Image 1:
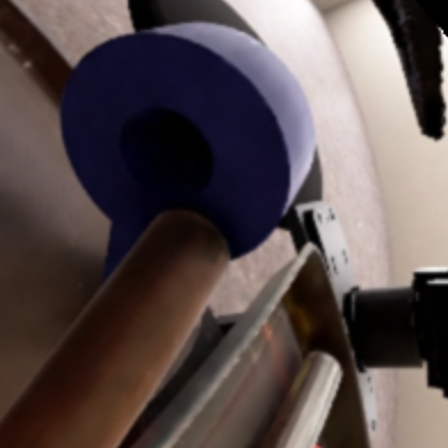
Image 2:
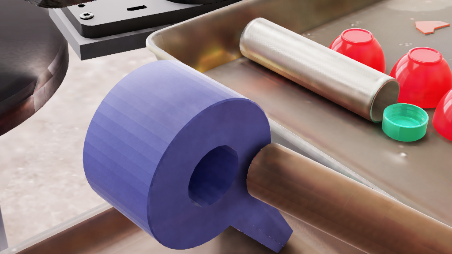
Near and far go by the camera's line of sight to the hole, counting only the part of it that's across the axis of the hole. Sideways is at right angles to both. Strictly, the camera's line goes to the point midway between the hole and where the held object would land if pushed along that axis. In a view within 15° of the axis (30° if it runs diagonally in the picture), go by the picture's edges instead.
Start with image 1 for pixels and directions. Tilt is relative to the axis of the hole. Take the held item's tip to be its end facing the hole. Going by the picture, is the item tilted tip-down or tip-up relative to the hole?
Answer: tip-up
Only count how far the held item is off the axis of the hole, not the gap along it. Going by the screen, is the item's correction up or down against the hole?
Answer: The correction is up on the screen.
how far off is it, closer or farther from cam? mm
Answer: farther, 13.0 mm
